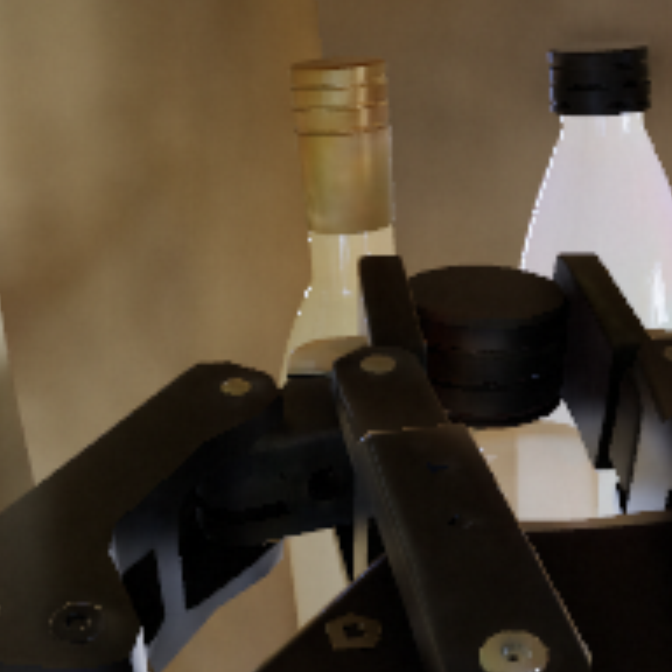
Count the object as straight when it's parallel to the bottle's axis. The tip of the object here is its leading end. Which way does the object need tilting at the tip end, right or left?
Right

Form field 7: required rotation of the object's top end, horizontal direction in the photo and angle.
Left, 5°

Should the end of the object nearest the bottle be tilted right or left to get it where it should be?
right

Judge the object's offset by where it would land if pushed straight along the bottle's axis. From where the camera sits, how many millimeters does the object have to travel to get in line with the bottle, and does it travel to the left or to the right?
9.0 mm, to the right

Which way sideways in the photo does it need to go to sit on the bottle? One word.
right

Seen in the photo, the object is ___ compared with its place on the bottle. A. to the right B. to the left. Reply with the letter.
B
